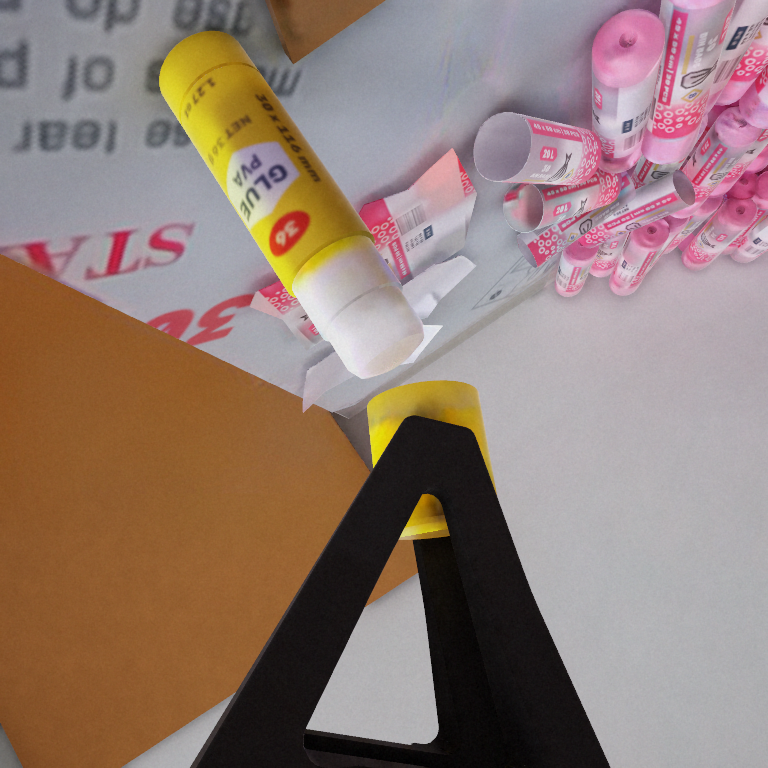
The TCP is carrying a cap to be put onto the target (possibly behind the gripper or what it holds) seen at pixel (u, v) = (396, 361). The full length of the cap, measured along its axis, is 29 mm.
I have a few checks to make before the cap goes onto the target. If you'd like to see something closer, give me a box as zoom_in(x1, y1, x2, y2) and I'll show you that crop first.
zoom_in(340, 280, 590, 530)
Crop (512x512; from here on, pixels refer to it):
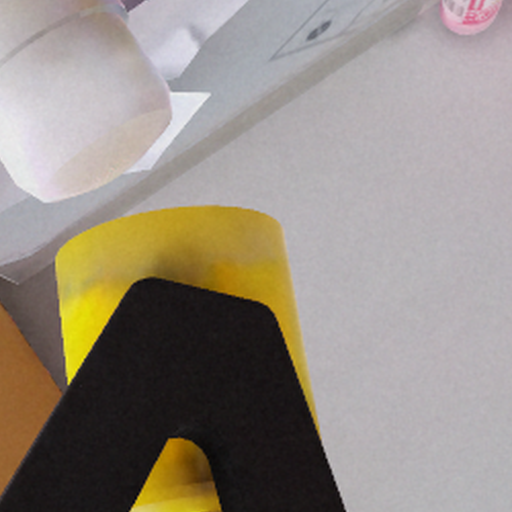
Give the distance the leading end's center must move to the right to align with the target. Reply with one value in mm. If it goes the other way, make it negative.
+0.1
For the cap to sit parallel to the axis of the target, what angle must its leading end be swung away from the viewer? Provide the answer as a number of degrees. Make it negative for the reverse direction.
-12
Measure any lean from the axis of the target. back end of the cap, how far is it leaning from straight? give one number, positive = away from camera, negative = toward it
-12°
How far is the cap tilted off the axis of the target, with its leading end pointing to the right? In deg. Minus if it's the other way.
+24
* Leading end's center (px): (169, 250)
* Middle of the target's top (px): (114, 167)
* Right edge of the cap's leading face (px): (283, 227)
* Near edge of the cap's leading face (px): (154, 210)
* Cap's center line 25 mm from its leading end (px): (201, 473)
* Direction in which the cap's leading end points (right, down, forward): [-0.11, -0.92, 0.37]
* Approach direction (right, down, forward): [-0.54, -0.81, 0.22]
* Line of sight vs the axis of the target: 76°
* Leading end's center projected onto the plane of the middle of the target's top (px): (113, 167)
